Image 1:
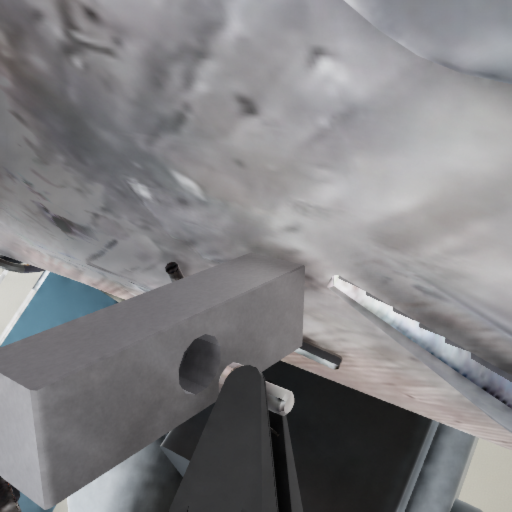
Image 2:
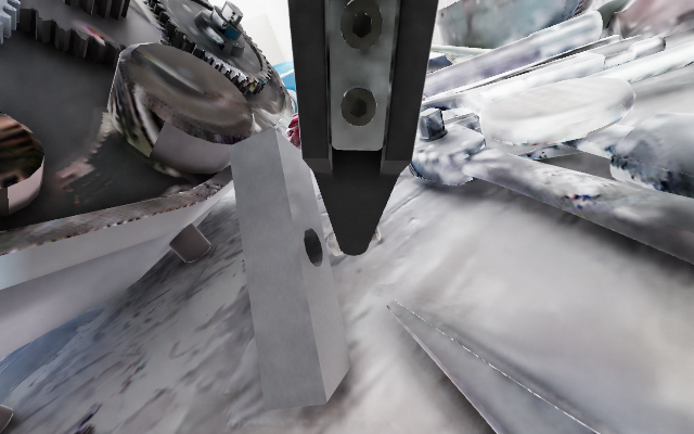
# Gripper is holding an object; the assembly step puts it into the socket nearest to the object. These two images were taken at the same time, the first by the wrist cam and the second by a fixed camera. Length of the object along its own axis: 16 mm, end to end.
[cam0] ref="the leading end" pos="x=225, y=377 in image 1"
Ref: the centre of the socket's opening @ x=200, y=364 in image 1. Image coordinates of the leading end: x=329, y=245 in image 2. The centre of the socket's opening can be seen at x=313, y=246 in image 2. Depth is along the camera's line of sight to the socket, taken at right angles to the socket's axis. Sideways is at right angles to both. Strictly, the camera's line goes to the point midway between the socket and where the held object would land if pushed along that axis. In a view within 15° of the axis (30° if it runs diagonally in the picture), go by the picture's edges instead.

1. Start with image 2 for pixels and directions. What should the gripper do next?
It's lined up and straight, so slide it straight in.

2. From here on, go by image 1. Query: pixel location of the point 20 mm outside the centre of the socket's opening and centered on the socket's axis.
x=278, y=396

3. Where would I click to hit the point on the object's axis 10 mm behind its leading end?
x=264, y=394

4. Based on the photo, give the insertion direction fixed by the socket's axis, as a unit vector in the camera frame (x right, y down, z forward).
[-0.79, -0.19, 0.58]

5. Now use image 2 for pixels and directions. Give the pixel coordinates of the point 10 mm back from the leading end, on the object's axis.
x=360, y=237

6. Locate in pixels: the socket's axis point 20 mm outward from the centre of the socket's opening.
x=373, y=230

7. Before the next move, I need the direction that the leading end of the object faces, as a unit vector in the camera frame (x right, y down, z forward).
[-0.93, 0.27, 0.26]

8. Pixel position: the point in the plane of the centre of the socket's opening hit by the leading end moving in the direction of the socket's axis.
x=312, y=249

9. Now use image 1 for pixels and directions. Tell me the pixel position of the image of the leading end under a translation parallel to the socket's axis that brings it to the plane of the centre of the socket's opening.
x=203, y=368

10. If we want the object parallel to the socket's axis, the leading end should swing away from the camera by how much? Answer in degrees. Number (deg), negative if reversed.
1

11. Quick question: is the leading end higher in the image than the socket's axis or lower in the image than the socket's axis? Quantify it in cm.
0.1 cm lower
